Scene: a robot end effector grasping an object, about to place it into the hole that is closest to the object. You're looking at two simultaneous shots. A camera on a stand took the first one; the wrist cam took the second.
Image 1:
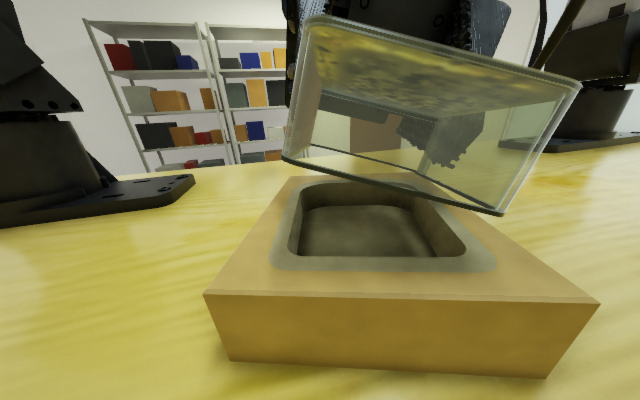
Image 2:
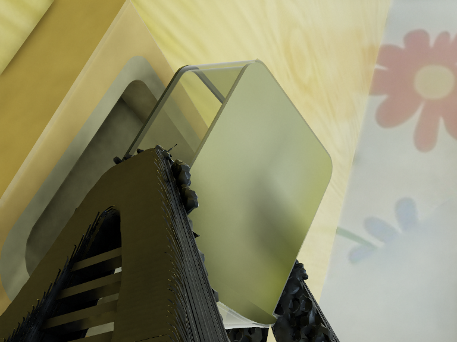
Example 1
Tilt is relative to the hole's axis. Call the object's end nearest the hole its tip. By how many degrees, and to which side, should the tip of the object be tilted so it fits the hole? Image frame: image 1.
16° to the right
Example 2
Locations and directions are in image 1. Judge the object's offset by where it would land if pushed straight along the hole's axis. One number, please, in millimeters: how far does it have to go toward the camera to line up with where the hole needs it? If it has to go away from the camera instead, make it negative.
-6.1 mm
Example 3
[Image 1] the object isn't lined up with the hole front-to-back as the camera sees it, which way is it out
forward, toward the camera
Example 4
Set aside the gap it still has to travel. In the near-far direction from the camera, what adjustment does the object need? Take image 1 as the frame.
Move it farther from the camera.
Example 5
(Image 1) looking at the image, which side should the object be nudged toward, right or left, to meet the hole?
left
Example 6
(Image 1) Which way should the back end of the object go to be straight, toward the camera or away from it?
Toward the camera, by 8°.
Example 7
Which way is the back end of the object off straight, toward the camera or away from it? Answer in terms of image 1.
Away from the camera, by 8°.
